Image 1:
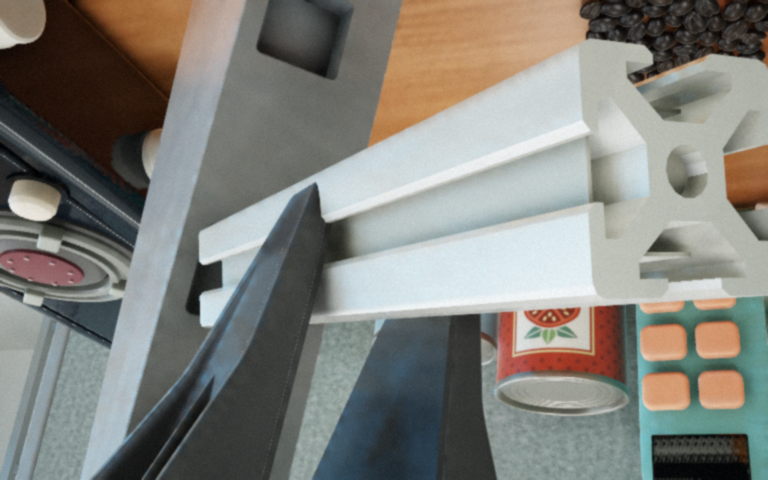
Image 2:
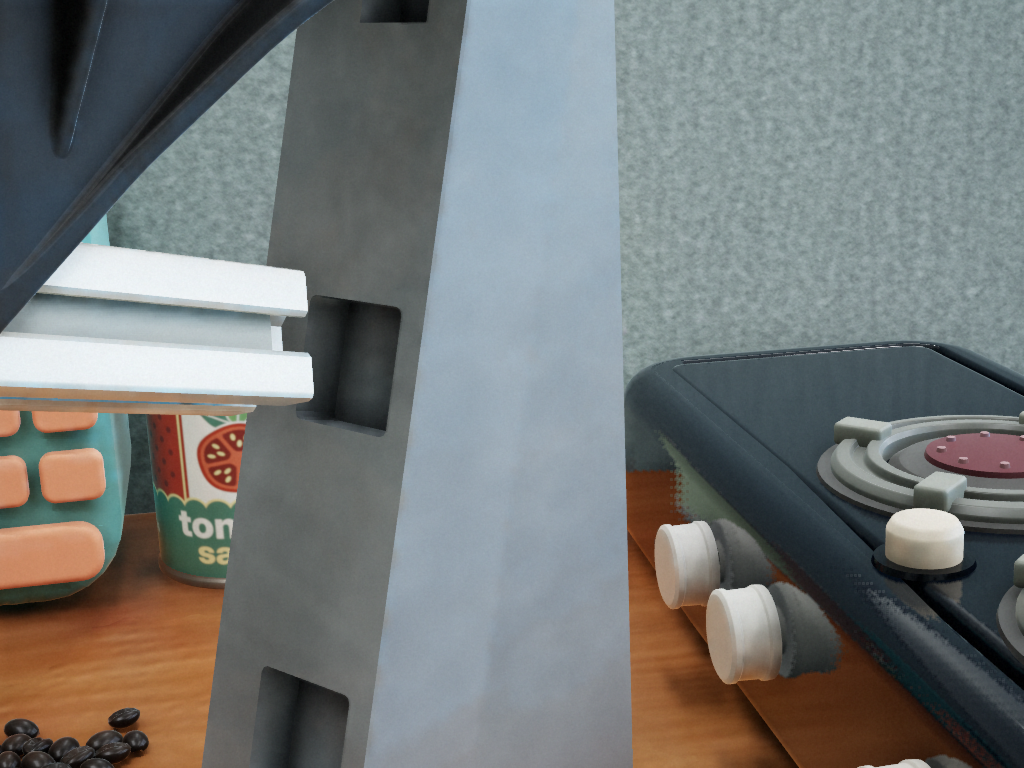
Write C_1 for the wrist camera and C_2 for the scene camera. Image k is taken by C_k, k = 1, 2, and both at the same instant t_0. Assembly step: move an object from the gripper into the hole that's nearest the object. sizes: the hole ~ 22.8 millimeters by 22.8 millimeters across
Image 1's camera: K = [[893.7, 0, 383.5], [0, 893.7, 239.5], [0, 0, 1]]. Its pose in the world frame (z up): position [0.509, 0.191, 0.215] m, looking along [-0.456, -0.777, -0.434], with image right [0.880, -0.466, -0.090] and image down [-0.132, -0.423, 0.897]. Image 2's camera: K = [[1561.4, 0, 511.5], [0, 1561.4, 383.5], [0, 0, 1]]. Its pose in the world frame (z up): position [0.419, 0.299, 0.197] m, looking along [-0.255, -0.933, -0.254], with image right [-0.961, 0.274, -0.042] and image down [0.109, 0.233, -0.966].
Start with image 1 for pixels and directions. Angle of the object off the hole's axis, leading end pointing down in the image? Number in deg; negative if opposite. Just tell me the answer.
0

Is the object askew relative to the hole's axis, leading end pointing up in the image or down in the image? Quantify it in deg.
0°

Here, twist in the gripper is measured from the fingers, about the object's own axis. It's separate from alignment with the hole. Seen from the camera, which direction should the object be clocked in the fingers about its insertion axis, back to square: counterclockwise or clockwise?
clockwise

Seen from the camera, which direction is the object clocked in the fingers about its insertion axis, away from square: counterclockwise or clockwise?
counterclockwise
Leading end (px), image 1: (247, 278)
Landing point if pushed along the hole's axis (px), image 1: (219, 283)
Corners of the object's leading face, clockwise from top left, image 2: (216, 291), (304, 268), (314, 400), (225, 417)
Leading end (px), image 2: (264, 344)
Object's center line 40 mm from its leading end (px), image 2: (55, 328)
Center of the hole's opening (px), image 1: (240, 278)
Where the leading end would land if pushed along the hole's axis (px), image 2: (368, 353)
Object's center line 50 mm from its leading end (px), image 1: (330, 257)
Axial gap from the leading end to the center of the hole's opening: 24.4 mm
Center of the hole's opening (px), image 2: (347, 364)

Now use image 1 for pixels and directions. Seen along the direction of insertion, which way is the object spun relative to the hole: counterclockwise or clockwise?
It's spun counterclockwise.

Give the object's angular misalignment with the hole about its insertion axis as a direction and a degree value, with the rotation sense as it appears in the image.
anticlockwise 16 deg
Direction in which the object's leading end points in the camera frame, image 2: [0.62, 0.04, 0.78]

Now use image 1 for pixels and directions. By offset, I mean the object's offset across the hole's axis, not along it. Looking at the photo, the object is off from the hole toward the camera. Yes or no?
Yes

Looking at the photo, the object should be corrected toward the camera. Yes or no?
No

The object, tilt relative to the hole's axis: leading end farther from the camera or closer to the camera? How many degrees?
0°

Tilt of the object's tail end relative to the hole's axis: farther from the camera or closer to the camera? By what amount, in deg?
0°
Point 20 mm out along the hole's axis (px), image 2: (262, 358)

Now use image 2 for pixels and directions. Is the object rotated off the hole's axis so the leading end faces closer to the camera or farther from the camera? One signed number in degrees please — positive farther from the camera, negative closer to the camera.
0
